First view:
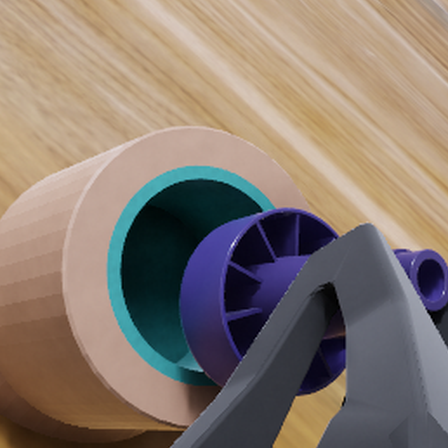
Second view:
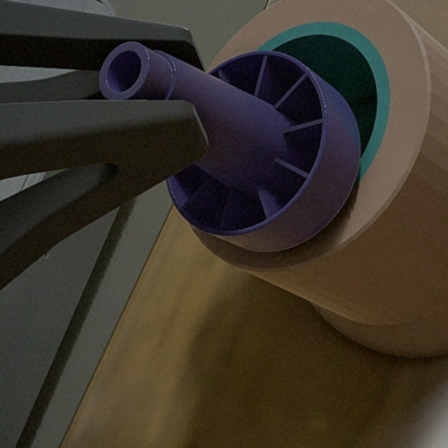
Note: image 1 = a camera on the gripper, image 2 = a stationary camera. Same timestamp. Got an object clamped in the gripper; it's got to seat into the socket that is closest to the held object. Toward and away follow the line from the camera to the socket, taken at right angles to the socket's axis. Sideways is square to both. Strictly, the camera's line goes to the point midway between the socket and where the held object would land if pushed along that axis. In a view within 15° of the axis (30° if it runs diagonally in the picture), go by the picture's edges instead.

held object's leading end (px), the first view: (246, 307)
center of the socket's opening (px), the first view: (209, 273)
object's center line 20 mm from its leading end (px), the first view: (313, 297)
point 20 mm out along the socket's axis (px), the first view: (267, 261)
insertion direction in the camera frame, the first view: [-0.66, 0.19, 0.72]
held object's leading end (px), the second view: (285, 167)
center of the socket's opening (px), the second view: (293, 124)
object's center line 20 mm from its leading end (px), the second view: (227, 133)
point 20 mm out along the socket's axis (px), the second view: (232, 84)
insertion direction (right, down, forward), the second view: [0.61, 0.30, 0.73]
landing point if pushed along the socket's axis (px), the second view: (291, 170)
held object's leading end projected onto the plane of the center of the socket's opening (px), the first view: (241, 308)

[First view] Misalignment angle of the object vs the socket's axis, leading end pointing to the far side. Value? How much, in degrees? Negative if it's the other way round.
-4

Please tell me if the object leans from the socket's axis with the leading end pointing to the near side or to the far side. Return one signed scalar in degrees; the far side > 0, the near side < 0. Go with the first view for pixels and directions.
-4

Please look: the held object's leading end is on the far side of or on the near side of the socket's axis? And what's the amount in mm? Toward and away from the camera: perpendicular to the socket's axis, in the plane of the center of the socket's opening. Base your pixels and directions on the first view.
6.2 mm to the far side

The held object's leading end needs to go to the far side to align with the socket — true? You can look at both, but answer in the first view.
no
